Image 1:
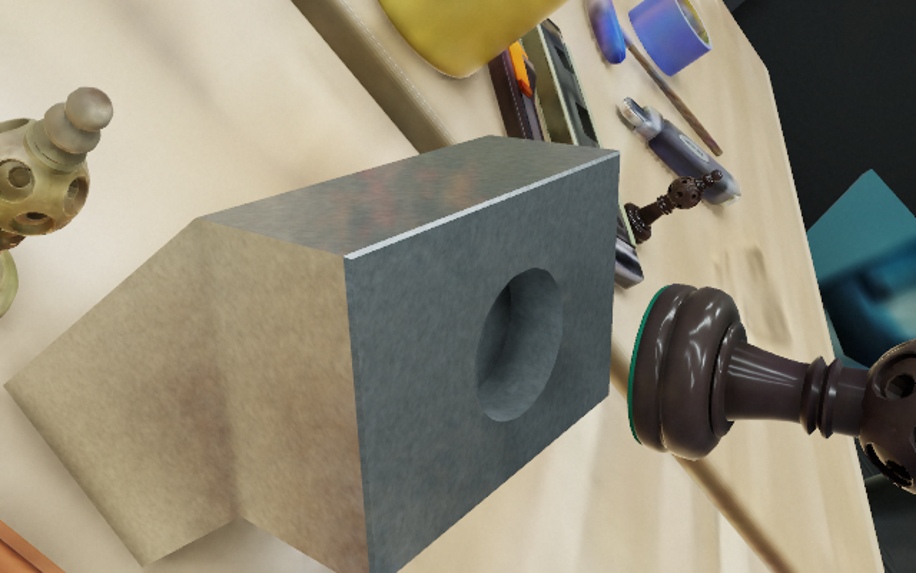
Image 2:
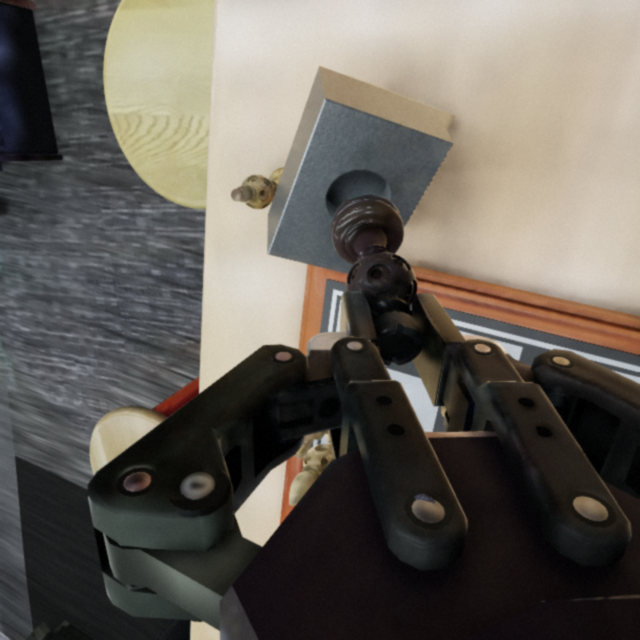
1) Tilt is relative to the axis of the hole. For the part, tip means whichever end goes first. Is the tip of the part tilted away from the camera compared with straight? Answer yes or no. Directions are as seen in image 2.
yes
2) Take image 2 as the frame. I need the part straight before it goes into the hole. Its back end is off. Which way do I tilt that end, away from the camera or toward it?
Away from the camera.
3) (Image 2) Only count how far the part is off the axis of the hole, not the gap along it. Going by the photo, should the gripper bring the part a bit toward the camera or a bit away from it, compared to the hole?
A bit away from the camera, 4.4 mm.
